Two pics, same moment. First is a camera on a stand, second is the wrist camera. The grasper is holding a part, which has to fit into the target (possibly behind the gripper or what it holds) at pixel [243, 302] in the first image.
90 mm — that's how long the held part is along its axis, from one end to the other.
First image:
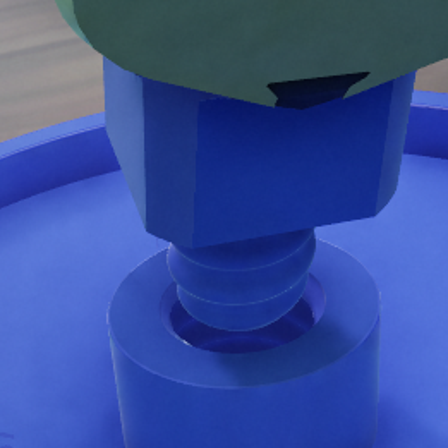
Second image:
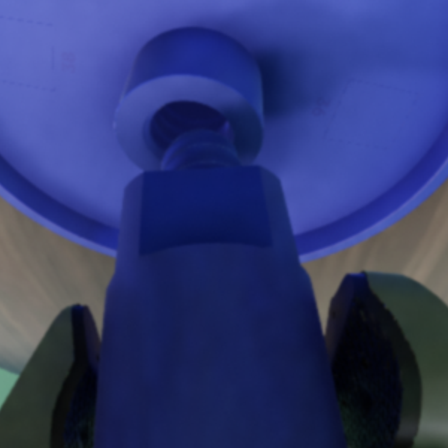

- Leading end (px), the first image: (235, 298)
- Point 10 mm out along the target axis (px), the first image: (241, 250)
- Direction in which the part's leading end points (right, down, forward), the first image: [0.07, 0.68, 0.73]
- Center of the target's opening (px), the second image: (188, 135)
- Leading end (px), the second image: (200, 151)
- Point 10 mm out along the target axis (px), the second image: (184, 160)
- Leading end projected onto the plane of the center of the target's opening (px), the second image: (201, 142)
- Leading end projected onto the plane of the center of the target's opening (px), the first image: (236, 318)

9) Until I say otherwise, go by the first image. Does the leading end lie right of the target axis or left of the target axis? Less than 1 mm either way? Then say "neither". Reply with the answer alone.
Left

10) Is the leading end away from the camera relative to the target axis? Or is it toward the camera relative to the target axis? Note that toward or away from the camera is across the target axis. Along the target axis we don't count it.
Toward

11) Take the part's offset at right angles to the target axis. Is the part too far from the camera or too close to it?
Too close to the camera, by 4.2 mm.

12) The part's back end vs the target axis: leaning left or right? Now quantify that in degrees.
Right, 5°

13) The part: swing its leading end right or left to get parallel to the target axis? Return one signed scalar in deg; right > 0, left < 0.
5

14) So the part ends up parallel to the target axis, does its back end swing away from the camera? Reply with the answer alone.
Yes

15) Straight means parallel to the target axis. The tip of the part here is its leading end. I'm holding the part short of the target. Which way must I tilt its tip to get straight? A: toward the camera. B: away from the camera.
A

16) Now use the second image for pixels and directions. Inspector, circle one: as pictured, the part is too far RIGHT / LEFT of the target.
Right

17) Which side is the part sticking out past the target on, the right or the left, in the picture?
right
